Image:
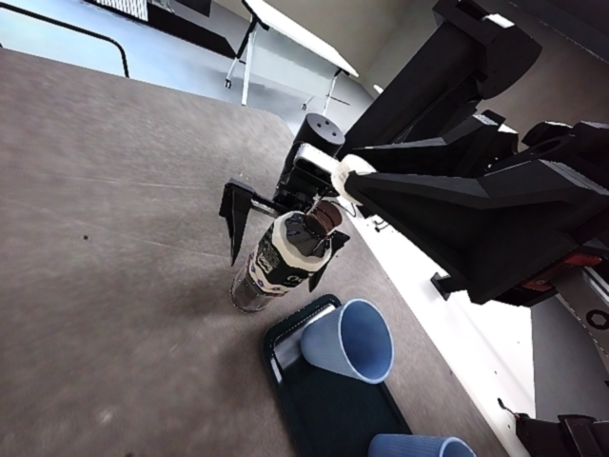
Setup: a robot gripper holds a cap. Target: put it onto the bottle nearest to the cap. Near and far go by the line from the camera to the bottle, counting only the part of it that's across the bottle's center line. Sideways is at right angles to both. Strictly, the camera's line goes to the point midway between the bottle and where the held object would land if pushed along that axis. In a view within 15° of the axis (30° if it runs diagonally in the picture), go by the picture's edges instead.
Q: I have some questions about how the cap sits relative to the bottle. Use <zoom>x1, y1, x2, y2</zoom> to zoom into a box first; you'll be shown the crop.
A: <zoom>280, 140, 380, 240</zoom>
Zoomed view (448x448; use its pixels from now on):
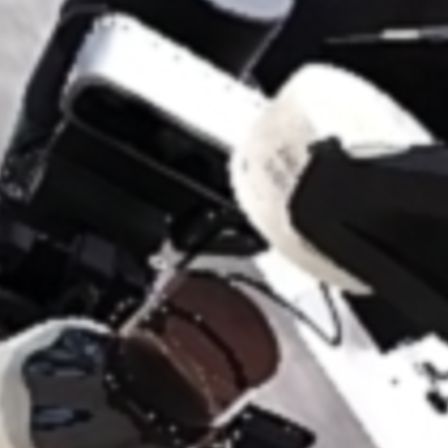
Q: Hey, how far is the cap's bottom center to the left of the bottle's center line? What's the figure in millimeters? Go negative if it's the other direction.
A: 2.3
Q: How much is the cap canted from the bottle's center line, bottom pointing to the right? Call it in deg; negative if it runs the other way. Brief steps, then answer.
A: Bottom at (311, 214)
10 mm back along its center line: (357, 165)
If it were straight, that would be at (358, 166)
The difference has a component of 0.9 px to the left
At about 7.12 px/mm, that's 0.9 / 7.12 = 0.1 mm
Its rear end leans asin(0.1 / 10) = 1° that way, so its bottom points to the right
Answer: 1
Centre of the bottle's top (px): (223, 325)
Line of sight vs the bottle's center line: 54°
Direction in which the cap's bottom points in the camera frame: [-0.48, 0.54, 0.69]
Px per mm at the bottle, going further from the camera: 3.5
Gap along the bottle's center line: 25.0 mm
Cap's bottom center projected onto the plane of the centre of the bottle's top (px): (215, 313)
